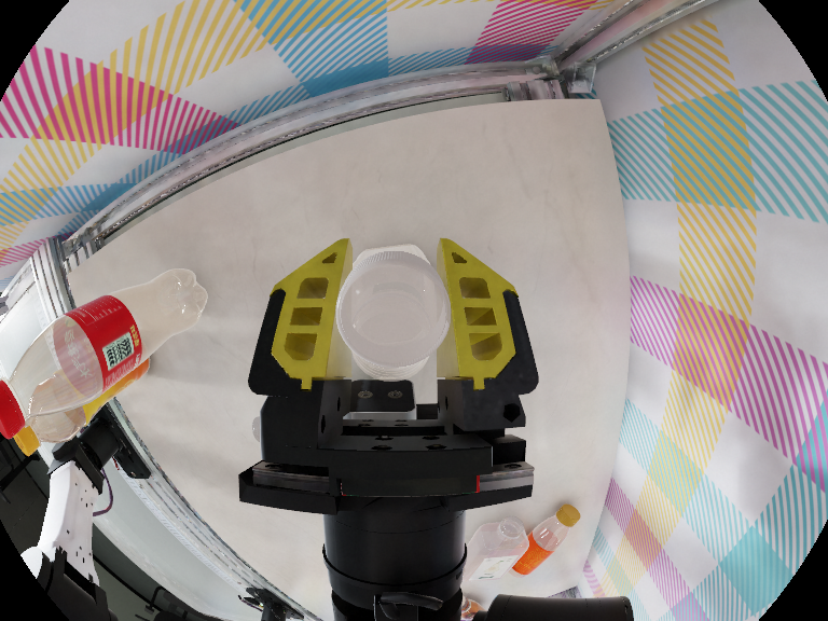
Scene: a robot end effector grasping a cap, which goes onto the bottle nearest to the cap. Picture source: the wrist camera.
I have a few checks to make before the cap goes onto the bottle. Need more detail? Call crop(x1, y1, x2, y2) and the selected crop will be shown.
crop(250, 130, 610, 490)
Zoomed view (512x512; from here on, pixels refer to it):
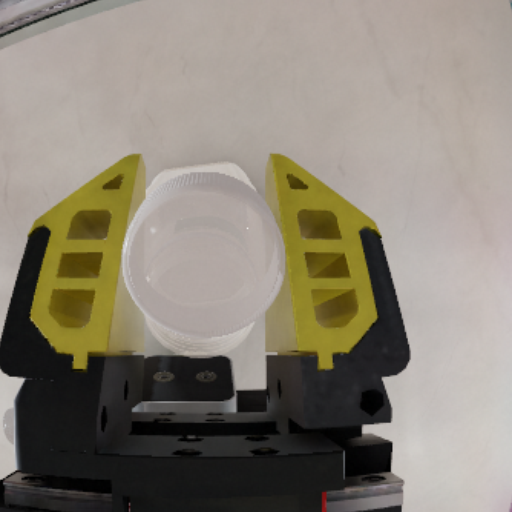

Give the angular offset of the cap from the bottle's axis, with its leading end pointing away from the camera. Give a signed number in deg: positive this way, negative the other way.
-2

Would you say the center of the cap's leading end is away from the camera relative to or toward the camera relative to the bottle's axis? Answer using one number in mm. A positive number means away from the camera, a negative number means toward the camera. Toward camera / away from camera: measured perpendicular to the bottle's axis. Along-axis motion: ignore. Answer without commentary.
-24.0

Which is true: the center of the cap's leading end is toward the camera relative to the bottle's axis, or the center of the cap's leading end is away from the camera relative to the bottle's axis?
toward
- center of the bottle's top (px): (200, 309)
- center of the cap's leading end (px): (204, 246)
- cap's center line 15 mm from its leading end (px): (203, 266)
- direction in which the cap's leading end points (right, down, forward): [-0.05, -0.35, 0.94]
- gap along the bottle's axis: 12.1 mm
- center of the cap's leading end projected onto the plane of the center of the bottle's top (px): (204, 234)
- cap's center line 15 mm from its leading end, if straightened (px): (204, 264)
